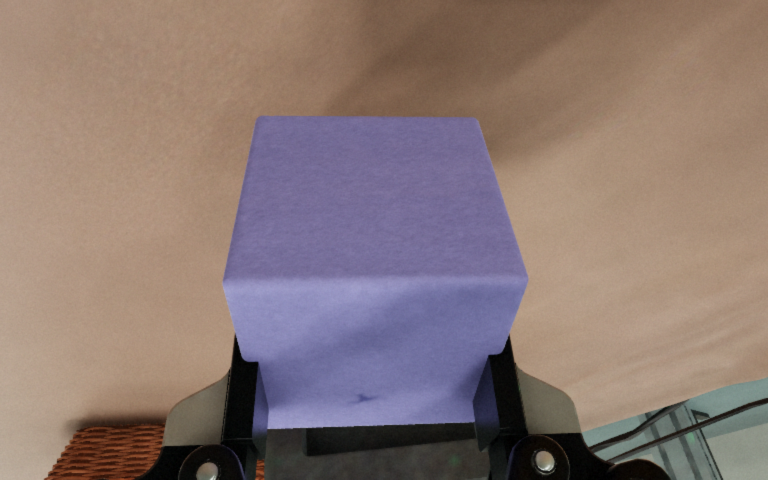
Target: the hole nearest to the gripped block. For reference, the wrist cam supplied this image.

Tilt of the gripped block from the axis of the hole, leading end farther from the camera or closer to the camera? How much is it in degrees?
10° closer

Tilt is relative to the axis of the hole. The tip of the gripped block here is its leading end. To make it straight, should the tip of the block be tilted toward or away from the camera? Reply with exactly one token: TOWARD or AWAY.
AWAY

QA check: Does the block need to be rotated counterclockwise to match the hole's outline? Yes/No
Yes

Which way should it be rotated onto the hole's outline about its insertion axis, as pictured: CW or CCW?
CCW

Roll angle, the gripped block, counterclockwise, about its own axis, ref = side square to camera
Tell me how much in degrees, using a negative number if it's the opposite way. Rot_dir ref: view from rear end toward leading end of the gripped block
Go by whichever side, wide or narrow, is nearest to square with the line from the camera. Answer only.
4

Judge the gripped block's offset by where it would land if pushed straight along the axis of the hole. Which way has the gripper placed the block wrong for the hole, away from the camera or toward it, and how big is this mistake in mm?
Toward the camera, 3.2 mm.

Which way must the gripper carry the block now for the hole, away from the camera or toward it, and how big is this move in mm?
Away from the camera, 3.2 mm.

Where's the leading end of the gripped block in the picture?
(367, 337)

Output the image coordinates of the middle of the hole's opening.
(387, 358)

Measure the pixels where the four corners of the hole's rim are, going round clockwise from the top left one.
(298, 291), (455, 278), (489, 437), (302, 457)

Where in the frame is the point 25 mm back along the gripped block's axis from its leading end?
(369, 286)

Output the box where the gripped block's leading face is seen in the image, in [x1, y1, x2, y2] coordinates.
[260, 266, 478, 431]

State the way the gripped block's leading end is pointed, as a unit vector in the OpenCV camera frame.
[-0.04, 0.70, 0.71]

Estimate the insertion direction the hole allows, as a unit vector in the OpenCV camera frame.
[-0.04, 0.56, 0.83]

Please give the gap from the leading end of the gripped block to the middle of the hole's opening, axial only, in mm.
24.3

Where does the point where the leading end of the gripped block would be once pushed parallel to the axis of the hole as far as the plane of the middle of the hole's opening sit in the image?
(366, 365)
